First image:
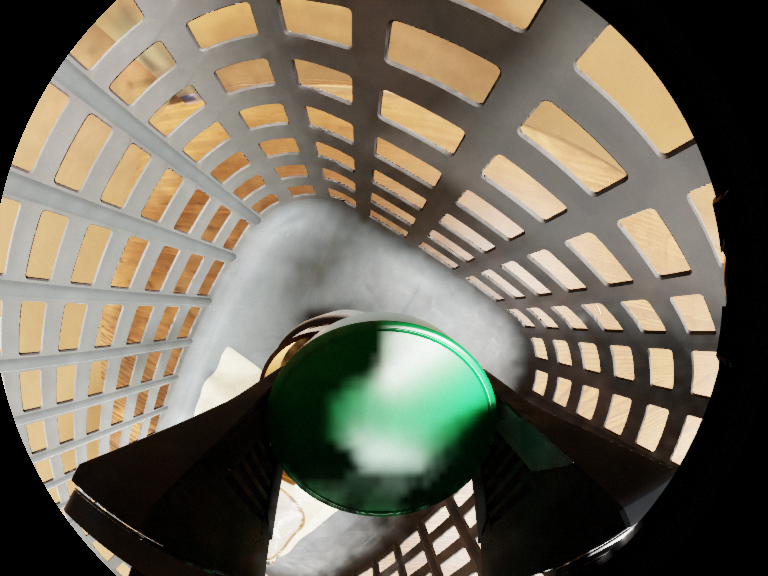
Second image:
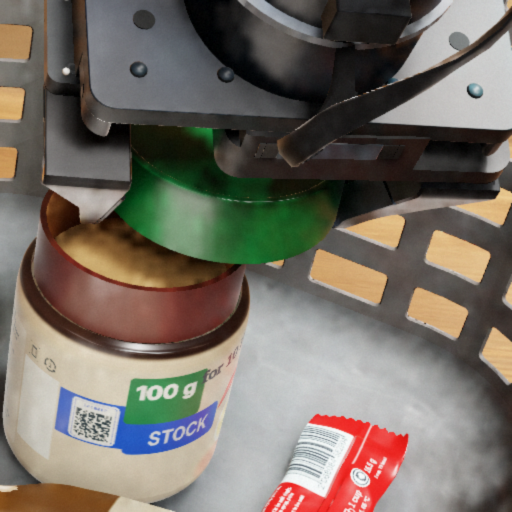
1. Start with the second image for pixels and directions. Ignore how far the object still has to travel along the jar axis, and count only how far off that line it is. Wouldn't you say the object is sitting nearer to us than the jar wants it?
No
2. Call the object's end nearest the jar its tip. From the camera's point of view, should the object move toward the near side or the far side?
Toward the near side.
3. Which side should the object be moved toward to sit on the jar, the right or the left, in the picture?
left
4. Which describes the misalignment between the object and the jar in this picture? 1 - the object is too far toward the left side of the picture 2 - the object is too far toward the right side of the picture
2
